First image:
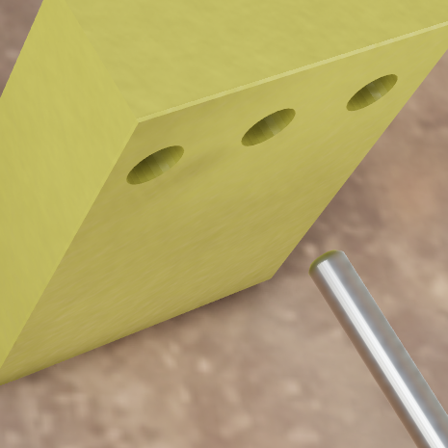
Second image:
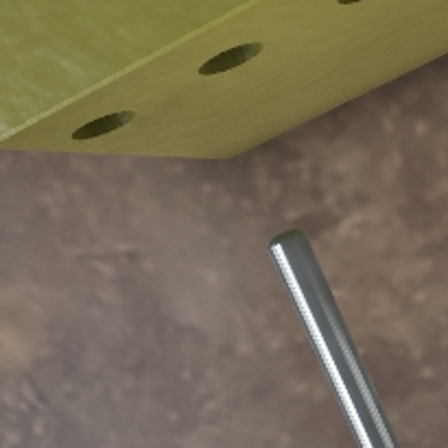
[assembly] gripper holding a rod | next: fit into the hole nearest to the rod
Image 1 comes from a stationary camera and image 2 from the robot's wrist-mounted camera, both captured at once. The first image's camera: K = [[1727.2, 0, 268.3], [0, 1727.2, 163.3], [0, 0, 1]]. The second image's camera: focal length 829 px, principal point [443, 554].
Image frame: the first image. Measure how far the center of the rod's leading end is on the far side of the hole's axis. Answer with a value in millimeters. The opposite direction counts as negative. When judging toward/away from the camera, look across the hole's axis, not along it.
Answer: -1.5
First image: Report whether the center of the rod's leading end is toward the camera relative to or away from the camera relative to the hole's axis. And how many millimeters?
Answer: toward, 1.5 mm
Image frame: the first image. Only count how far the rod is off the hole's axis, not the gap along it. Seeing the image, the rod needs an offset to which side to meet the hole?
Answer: The right
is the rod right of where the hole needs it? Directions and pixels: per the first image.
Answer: no
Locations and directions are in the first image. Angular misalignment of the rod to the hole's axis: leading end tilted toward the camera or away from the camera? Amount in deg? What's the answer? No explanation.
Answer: toward, 0.7 deg
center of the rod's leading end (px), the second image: [283, 233]
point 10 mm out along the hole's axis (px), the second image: [258, 123]
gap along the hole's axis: 26.8 mm
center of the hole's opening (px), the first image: [268, 127]
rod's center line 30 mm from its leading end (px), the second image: [354, 390]
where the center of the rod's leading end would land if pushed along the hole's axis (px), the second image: [211, 71]
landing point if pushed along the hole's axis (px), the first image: [247, 137]
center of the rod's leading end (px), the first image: [323, 258]
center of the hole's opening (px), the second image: [231, 59]
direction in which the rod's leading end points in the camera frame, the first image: [-0.51, -0.81, 0.30]
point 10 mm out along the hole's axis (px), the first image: [296, 171]
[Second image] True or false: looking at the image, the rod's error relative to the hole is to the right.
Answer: False
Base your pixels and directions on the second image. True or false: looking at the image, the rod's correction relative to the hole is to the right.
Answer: True
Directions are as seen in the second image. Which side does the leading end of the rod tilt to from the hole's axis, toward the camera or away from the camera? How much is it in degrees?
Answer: toward, 0.2 deg
